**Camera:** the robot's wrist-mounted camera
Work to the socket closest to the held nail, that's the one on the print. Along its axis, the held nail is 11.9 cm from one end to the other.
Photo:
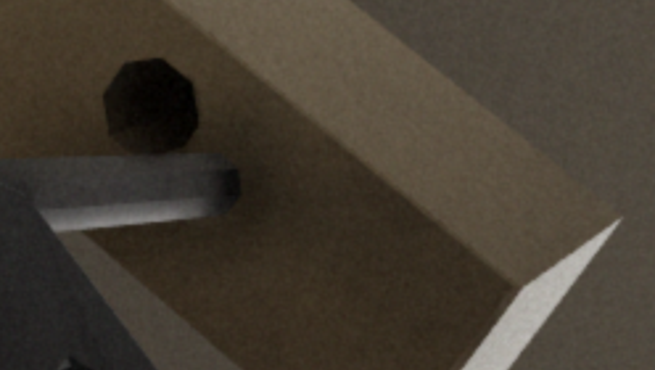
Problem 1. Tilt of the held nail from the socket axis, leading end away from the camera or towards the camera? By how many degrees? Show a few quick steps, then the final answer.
Leading end at [213, 184]
30 mm back along its center line: [58, 194]
If it were straight, that would be at [40, 253]
The difference has a component of 33.7 px towards the camera
At about 12.69 px/mm, that's 33.7 / 12.69 = 2.7 mm
Its tail end leans asin(2.7 / 30) = 5° that way, so its leading end points away from the camera
So: 5° away
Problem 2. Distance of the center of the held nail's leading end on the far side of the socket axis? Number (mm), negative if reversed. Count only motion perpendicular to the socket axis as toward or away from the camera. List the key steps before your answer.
Leading end at [213, 184], socket at [150, 109]
Gap along the axis ≈ 2.1 mm
Pushed straight in, it lands at [223, 180]
Its miss has a component of 45.8 px towards the camera
Scale that way ≈ 11.0 px/mm
Offset = 45.8 / 11.0 = 4.2 mm
So: -4.2
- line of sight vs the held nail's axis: 21°
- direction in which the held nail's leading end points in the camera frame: [0.35, 0.07, 0.93]
